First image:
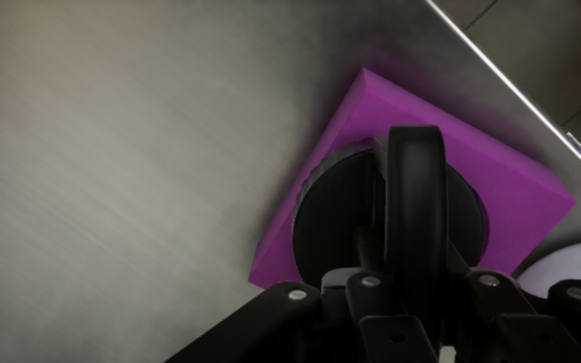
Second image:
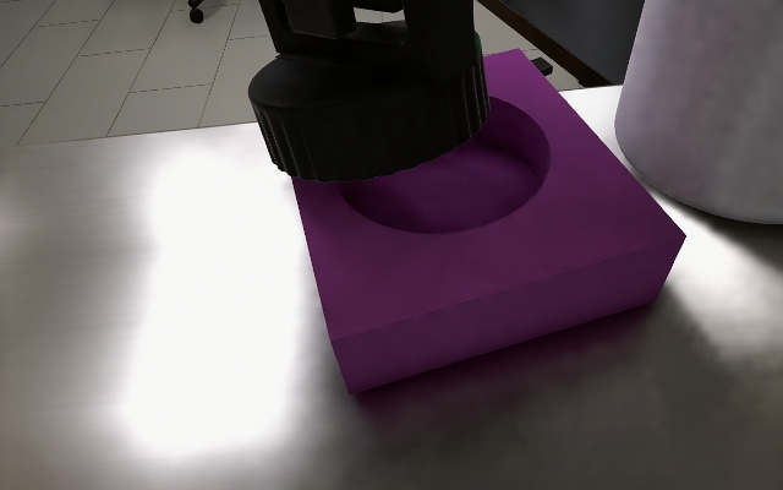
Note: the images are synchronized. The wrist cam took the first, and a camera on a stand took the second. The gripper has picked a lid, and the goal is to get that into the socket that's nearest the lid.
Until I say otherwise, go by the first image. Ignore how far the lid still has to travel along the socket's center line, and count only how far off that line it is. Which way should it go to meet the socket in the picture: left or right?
Right
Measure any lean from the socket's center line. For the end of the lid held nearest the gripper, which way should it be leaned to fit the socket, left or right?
left
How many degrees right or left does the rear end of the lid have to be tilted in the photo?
7° left.
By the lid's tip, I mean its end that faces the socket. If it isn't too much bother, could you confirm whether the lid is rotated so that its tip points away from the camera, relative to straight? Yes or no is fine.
Yes
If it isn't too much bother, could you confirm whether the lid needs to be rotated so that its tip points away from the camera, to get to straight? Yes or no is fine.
No
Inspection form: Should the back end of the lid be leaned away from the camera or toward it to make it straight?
The back end should be leaned 12° away from the camera.
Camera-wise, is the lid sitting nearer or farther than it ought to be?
nearer
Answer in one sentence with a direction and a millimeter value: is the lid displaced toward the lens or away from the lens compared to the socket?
It is displaced 16.2 mm toward the lens.
